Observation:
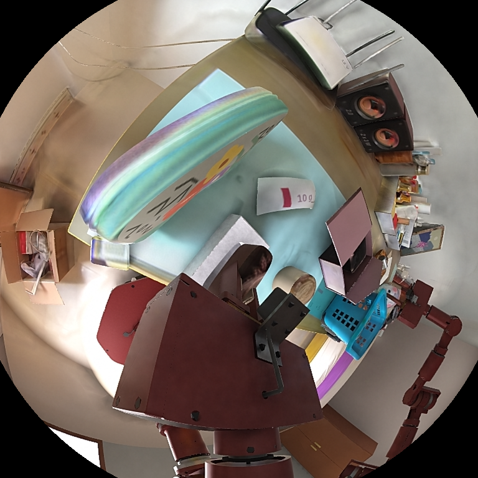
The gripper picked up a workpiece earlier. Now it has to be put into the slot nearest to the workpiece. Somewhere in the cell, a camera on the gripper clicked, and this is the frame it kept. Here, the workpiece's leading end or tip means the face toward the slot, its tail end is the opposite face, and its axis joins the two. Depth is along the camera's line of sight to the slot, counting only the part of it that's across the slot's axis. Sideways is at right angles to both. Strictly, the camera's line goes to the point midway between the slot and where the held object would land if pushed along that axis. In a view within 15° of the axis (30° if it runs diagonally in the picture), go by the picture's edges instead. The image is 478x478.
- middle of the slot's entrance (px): [226, 270]
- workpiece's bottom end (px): [231, 273]
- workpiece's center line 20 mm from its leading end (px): [238, 277]
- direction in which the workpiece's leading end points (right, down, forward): [-0.43, -0.03, 0.90]
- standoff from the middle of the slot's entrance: 18.4 mm
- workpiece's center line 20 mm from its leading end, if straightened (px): [239, 280]
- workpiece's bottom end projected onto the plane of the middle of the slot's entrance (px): [225, 268]
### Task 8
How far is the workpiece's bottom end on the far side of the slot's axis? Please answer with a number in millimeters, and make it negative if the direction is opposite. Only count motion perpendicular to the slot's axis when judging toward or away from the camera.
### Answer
-2.3
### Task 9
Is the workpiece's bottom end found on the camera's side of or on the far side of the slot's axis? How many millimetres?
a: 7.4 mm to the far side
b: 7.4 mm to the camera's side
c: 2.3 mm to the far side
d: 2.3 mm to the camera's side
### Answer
d
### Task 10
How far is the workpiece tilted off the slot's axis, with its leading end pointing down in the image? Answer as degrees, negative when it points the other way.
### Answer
+6.2
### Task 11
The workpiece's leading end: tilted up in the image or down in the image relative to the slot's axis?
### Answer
down
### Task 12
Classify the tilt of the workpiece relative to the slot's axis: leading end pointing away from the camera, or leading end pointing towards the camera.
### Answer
away
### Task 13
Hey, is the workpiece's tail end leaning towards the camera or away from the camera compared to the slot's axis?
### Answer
towards
